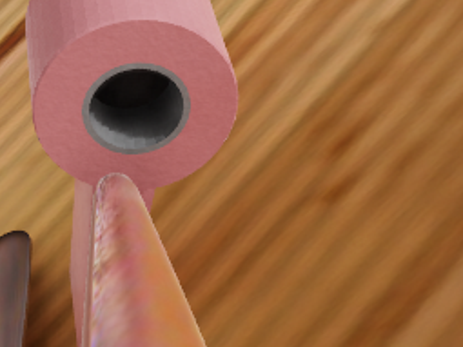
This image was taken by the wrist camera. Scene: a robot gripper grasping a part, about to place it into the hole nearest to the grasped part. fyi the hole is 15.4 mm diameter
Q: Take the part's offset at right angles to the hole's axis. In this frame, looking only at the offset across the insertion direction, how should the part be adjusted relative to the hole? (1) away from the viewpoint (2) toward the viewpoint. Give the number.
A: 2
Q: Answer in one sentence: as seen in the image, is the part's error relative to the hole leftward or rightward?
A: Its error is leftward.
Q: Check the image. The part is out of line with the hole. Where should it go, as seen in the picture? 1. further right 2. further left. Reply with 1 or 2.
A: 1
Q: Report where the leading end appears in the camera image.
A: (113, 182)
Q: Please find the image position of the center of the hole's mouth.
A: (136, 109)
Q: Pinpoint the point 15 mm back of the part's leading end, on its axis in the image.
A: (123, 242)
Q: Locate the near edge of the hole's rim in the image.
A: (129, 69)
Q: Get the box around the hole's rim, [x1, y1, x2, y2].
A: [88, 68, 183, 148]
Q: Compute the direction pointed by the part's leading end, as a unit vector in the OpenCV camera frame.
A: [-0.12, -0.57, 0.82]
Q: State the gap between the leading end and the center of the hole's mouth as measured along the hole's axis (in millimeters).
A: 10.2
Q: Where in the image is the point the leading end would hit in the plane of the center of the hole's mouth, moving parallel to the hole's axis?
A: (107, 145)
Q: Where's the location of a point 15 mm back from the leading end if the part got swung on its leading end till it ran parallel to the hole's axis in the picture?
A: (123, 242)
